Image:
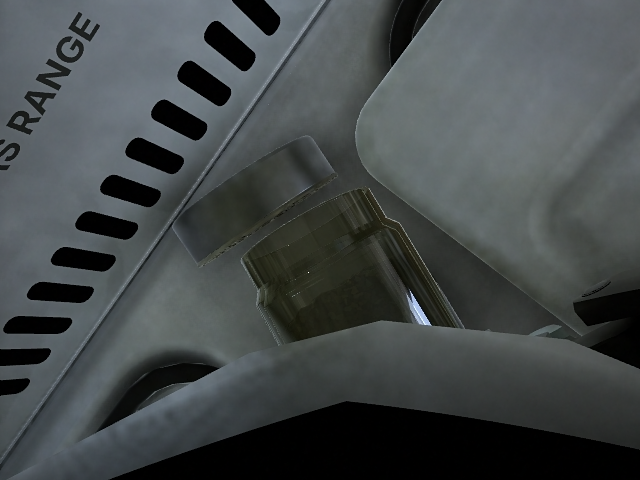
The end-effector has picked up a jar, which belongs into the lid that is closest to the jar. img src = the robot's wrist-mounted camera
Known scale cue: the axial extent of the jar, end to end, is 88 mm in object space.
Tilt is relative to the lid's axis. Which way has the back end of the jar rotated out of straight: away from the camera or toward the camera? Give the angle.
Toward the camera, 9°
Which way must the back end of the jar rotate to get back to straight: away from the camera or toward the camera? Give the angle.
Away from the camera, 9°
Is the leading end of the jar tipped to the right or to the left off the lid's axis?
right
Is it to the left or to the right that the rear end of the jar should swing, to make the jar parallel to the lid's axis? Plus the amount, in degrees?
4 degrees right
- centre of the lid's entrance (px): [268, 221]
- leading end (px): [304, 224]
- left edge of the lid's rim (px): [205, 264]
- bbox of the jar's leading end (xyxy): [240, 185, 367, 262]
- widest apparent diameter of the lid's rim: 150 px
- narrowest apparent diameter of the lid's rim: 4 px
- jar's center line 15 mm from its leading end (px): [332, 271]
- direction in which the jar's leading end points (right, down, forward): [-0.50, -0.86, 0.11]
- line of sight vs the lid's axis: 89 degrees
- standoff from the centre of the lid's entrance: 6.4 mm
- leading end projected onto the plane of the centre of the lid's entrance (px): [291, 205]
